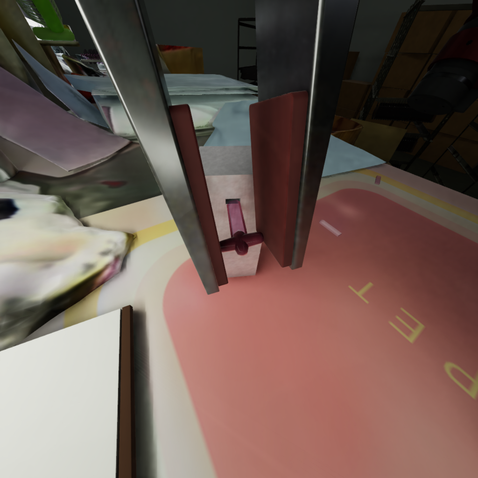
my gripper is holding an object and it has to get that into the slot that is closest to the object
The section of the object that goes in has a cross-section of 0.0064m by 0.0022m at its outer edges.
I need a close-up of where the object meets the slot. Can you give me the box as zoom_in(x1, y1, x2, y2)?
zoom_in(190, 160, 290, 260)
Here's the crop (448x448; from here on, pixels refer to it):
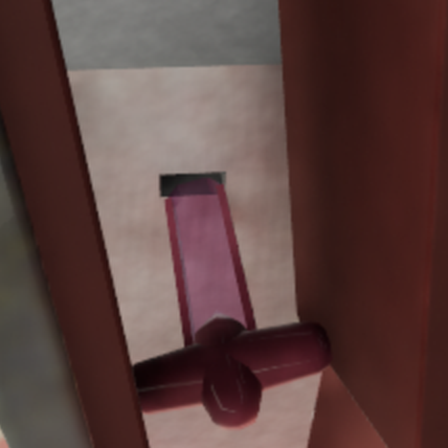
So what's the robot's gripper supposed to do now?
Twist the object 14 degrees clockwise, as seen from its rear end. Then slide it straight in.
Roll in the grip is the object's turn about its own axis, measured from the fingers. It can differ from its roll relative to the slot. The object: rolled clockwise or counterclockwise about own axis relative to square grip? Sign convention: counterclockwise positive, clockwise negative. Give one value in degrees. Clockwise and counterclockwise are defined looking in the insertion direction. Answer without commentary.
10
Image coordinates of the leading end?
(194, 188)
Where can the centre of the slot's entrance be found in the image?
(192, 184)
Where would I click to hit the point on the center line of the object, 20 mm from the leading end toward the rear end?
(218, 321)
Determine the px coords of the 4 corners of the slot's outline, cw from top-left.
(159, 174), (225, 171), (225, 194), (160, 197)
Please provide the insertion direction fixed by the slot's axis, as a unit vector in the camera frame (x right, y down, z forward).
[-0.12, -0.75, 0.66]
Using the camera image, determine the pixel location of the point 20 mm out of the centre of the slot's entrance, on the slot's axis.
(213, 317)
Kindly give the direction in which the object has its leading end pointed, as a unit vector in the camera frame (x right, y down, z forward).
[-0.13, -0.74, 0.66]
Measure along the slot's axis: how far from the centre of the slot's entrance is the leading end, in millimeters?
0.8 mm
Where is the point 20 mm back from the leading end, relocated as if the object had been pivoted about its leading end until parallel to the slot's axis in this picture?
(215, 323)
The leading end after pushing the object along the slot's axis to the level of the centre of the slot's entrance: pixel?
(193, 183)
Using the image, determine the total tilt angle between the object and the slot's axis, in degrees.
1
